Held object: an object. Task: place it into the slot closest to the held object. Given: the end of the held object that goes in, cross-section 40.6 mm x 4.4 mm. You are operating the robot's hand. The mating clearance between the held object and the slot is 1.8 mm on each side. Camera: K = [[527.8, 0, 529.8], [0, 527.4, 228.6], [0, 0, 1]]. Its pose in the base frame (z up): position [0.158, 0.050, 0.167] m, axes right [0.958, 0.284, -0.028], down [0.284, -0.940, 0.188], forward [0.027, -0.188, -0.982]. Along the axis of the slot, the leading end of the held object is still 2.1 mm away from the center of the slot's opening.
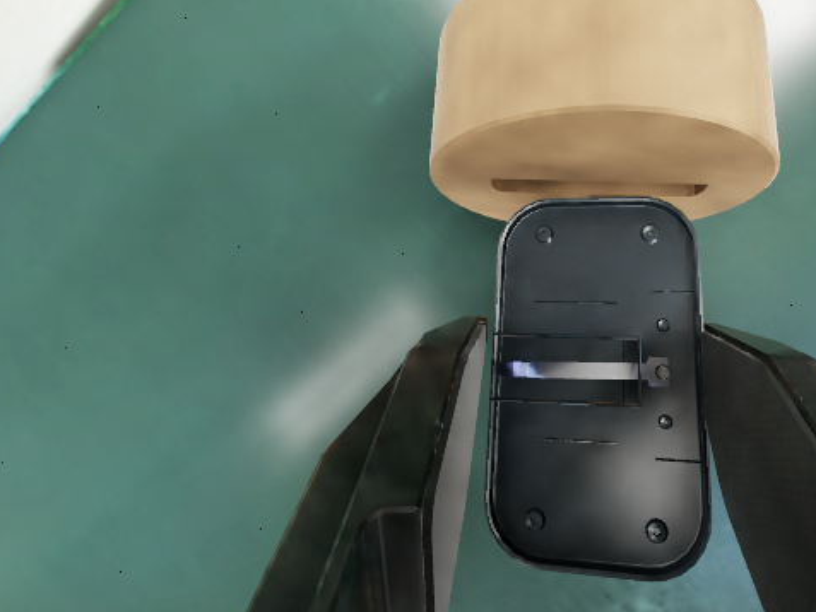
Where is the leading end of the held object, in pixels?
(596, 200)
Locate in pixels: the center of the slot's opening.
(597, 188)
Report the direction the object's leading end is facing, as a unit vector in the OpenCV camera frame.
[0.04, -0.96, 0.26]
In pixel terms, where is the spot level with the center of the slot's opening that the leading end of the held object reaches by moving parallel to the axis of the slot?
(596, 190)
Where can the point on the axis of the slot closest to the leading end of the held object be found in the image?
(597, 197)
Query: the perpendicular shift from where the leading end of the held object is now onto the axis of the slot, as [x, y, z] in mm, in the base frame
[-0.1, 0.7, 1.5]
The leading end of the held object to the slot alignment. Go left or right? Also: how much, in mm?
0.2 mm right
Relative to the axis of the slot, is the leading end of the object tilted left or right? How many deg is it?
1 deg right
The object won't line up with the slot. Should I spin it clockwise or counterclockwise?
Spin it 10° clockwise.
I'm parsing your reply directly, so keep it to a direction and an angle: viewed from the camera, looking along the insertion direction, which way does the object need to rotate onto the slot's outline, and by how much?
clockwise 10°
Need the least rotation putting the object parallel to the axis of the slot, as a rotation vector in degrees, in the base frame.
[0, 0, 0]
